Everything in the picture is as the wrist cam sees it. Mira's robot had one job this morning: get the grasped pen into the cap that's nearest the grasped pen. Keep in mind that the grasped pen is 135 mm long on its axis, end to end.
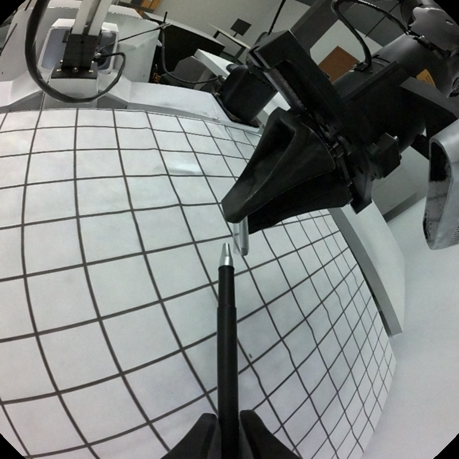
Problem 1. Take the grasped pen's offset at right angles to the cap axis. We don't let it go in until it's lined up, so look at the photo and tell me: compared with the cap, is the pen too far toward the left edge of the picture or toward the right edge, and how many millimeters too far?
Toward the left edge, 8.7 mm
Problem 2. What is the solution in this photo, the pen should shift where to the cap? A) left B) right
B
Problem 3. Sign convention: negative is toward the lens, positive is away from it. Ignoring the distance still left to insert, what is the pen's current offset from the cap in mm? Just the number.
-9.7
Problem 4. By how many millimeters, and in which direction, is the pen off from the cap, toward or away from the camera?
9.7 mm toward the camera
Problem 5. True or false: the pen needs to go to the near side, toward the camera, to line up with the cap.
False
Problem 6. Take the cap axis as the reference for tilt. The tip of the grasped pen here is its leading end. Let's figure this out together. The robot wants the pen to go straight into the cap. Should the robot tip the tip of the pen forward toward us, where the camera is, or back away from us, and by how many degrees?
Forward toward us, 3 degrees.
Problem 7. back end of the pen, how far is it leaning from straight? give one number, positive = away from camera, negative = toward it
-3°
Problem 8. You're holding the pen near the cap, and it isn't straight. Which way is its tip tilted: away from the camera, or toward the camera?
away
